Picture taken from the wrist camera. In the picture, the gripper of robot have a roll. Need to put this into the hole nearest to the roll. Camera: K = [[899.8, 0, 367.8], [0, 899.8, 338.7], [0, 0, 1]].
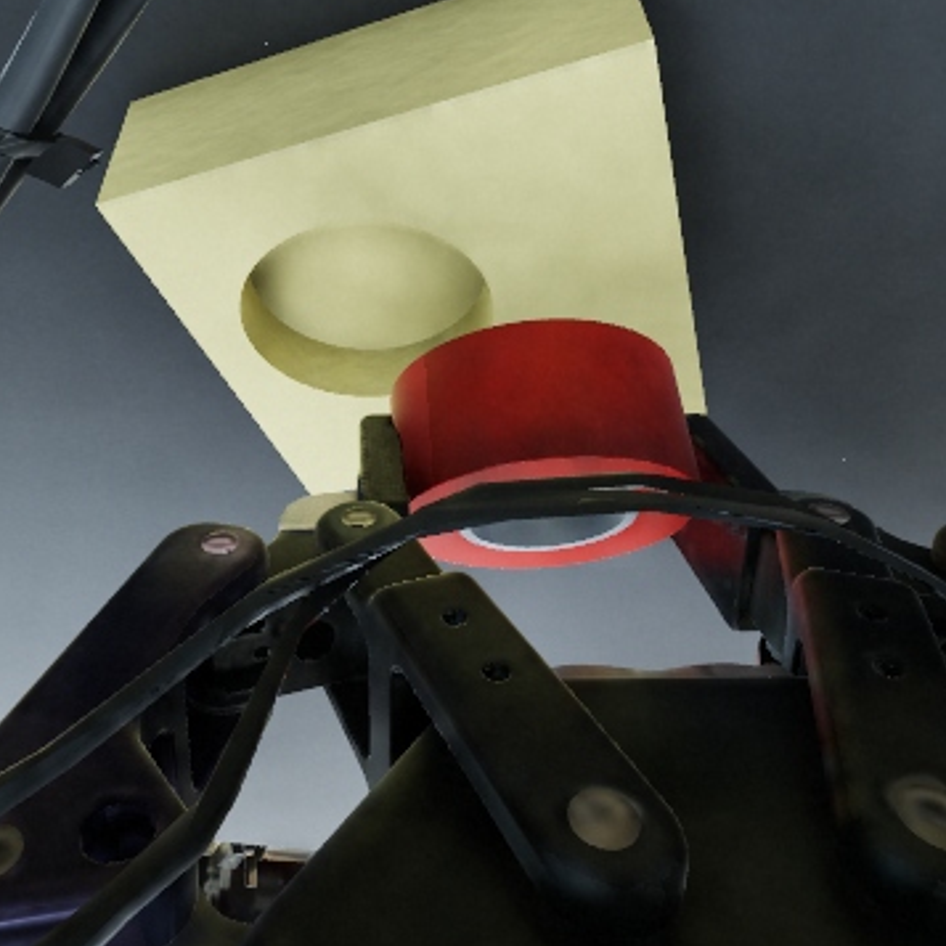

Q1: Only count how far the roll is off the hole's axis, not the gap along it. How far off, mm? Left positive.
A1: -31 mm

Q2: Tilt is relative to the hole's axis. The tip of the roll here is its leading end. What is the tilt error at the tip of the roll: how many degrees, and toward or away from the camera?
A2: 10° toward the camera

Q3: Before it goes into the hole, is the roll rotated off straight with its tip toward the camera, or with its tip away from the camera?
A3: It's rotated with its tip toward the camera.

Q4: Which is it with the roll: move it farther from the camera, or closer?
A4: Move it farther from the camera, 3 mm.

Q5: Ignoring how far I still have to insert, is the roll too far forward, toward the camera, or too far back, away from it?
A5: It's too far forward.

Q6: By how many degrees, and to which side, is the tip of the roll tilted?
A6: 2° to the left

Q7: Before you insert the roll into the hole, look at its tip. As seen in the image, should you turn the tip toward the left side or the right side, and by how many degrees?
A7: The right side, 2 degrees
